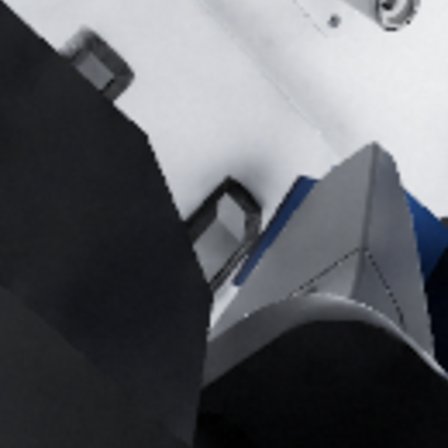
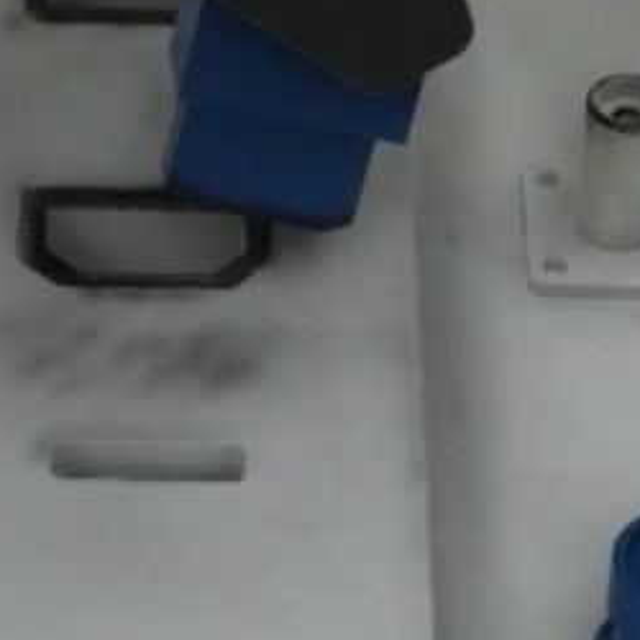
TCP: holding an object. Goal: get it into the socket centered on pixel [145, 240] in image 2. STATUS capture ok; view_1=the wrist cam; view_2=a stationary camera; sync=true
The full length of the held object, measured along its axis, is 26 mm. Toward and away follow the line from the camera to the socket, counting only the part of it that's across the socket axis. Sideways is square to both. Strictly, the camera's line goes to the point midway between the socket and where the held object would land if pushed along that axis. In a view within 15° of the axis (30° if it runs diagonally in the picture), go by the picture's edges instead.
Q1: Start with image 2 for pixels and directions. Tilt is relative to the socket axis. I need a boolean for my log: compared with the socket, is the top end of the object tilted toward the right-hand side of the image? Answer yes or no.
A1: yes
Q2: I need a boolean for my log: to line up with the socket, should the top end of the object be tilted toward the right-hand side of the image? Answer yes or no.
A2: no
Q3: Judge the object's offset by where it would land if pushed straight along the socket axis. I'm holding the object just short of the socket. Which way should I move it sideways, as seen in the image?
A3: Left.
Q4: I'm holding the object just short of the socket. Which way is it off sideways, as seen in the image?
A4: Right.
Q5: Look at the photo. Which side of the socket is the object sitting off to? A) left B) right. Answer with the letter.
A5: B
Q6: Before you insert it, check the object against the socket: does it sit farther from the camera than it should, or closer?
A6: Closer
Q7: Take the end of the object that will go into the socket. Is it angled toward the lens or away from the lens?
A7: Toward the lens
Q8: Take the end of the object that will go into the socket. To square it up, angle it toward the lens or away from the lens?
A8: Away from the lens
